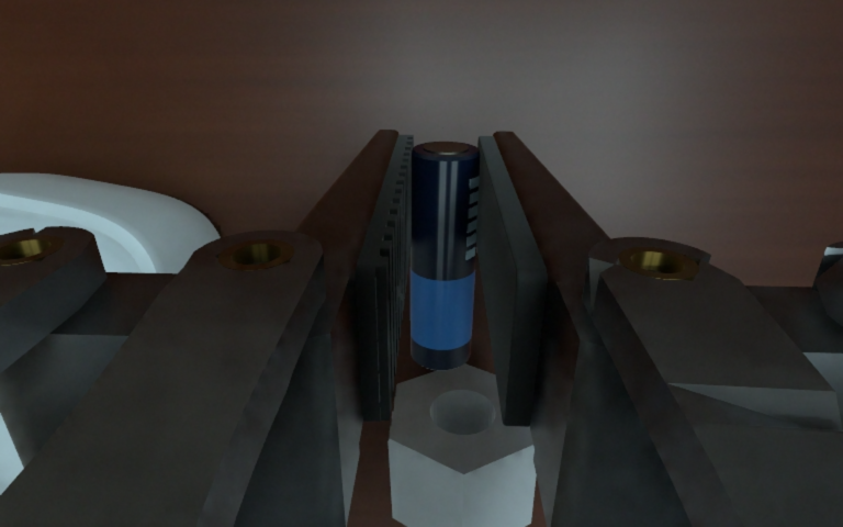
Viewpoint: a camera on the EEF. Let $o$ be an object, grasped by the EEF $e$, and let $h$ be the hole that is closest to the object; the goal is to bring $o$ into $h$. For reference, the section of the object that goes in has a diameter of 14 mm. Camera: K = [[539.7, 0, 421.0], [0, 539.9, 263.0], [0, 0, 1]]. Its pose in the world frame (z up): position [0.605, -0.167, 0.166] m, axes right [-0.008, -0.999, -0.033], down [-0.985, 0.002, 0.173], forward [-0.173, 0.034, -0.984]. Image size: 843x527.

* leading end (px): (440, 358)
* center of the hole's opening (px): (462, 411)
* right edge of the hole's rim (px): (495, 411)
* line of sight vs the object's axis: 54°
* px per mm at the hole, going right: 4.3
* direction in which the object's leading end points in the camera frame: [-0.01, 0.90, 0.43]
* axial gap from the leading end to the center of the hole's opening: 10.4 mm
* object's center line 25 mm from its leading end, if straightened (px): (440, 263)
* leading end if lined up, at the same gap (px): (463, 375)
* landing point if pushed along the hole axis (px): (440, 393)

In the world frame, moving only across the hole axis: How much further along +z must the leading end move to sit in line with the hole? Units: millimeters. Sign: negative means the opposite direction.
5.8

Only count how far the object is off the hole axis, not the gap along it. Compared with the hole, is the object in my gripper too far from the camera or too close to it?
It's too far from the camera.

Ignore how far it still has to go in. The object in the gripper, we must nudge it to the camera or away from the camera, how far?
To the camera, 5.9 mm.

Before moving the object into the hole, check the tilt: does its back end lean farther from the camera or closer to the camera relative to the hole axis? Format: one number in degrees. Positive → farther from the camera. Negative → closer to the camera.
1

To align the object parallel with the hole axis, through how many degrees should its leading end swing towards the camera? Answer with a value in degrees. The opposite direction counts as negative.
-1

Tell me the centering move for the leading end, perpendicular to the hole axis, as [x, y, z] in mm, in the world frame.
[-1.7, -5.2, 5.8]

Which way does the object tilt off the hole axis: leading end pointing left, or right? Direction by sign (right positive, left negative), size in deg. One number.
-1
